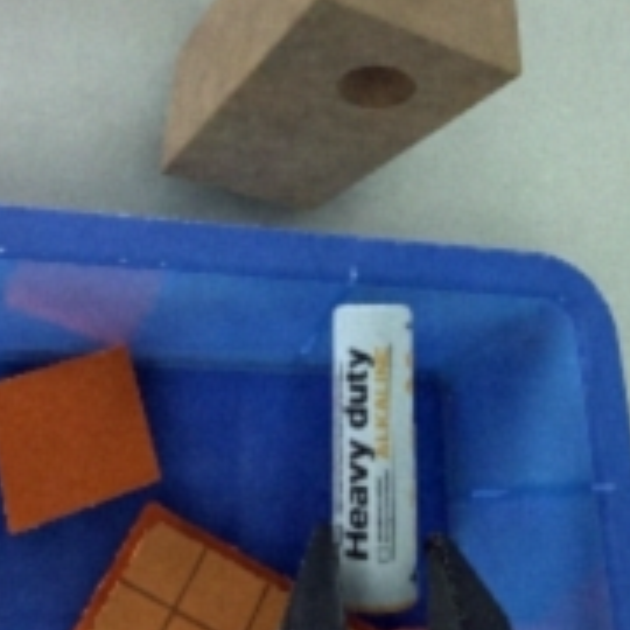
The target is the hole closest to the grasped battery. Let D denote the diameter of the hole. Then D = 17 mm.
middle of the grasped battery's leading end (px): (372, 306)
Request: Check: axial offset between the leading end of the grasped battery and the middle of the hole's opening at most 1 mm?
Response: no
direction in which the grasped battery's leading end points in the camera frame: [0.00, -0.97, 0.24]
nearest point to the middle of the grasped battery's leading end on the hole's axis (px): (373, 309)
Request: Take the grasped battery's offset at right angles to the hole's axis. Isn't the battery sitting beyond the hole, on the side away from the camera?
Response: No
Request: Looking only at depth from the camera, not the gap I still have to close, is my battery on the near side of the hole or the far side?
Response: It's on the near side.
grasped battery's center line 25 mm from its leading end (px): (374, 450)
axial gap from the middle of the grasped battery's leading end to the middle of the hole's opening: 49 mm
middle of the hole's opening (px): (376, 88)
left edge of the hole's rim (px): (336, 87)
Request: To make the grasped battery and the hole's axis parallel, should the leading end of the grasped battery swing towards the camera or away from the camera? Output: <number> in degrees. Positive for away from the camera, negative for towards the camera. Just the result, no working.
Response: +11.0
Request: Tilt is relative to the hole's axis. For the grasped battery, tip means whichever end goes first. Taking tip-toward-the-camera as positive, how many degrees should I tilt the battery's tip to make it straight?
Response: -11.0 degrees
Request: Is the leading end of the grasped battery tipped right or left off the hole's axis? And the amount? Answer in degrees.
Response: 1.4 deg left
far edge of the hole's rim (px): (375, 108)
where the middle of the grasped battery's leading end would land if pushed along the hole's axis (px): (375, 82)
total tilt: 11.1 deg
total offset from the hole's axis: 2 mm
